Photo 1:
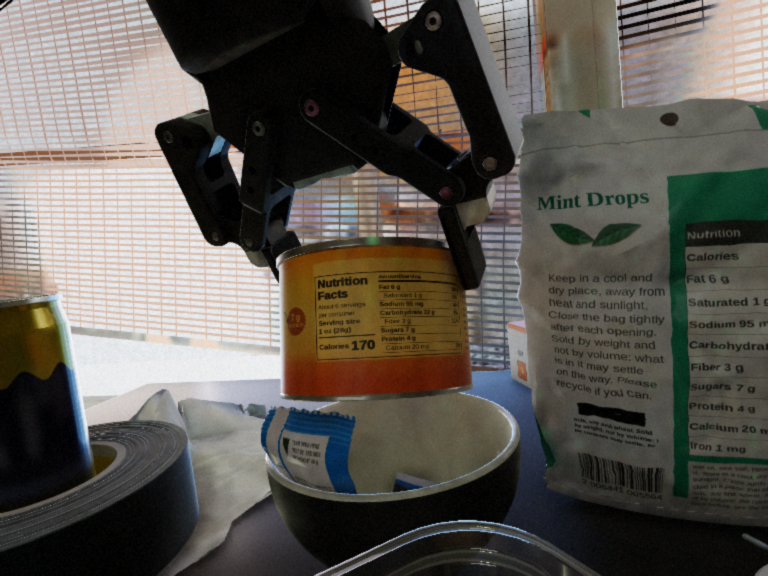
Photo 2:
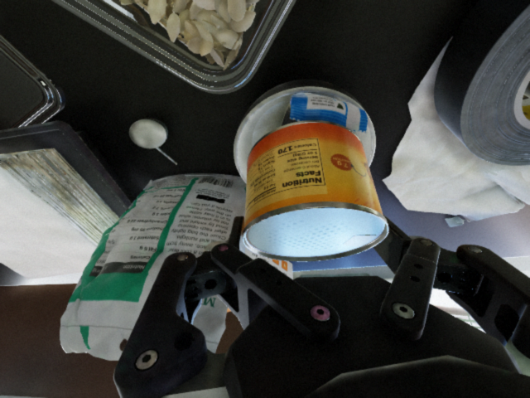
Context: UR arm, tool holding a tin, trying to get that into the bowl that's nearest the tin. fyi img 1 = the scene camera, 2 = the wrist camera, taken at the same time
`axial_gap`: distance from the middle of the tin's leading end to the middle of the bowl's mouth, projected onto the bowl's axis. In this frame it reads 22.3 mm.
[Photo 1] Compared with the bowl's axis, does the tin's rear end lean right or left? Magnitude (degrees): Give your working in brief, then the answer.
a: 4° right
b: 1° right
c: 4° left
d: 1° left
Leading end at x=377, y=391
50 mm back along its center line: x=372, y=280
If it were straight, that would be at x=364, y=279
The difference has a component of 7.9 px right
At about 2.24 px/mm, that's 7.9 / 2.24 = 3.5 mm
Its rear end leans asin(3.5 / 50) = 4° that way, so its leading end points left
So: a
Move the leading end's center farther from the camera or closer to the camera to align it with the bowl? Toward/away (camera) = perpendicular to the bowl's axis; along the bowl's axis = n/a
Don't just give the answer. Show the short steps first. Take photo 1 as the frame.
Photo 1: leading end at x=377, y=391, bowl at x=391, y=429
Photo 2: leading end at x=303, y=165, bowl at x=302, y=159
Let g be the gap along the axis, d the offset away from photo 1's camera, and s the offset to the right in photo 1
s ≈ -4.3 mm
In photo 1 it looks 16.9 mm out along the axis: 0.93 g + 0.38 d = 16.9
In photo 2 it looks 4.5 mm out along the axis: 0.59 g + 0.76 d + 0.28 s = 4.5
Solving: g = 22.1 mm, d = -9.7 mm
So: Farther
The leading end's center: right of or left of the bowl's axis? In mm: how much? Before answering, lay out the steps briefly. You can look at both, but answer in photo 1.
Leading end at x=377, y=391, bowl at x=391, y=429
Gap along the axis ≈ 22.3 mm
Pushed straight in, it lands at x=382, y=439
Its miss has a component of 9.5 px left
Scale that way ≈ 2.18 px/mm
Offset = 9.5 / 2.18 = 4.4 mm
So: Left, 4.4 mm
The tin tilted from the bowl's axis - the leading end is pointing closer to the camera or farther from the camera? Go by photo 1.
Closer
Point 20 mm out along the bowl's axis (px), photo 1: x=386, y=388
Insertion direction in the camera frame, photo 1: [0.11, 0.99, 0.09]
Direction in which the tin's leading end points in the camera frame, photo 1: [0.05, 0.99, -0.14]
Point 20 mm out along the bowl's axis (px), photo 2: x=303, y=174
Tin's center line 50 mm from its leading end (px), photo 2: x=310, y=227
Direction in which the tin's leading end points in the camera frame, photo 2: [0.00, -0.86, 0.52]
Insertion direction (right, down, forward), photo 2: [0.05, -0.71, 0.70]
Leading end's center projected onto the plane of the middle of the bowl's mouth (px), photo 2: x=302, y=148
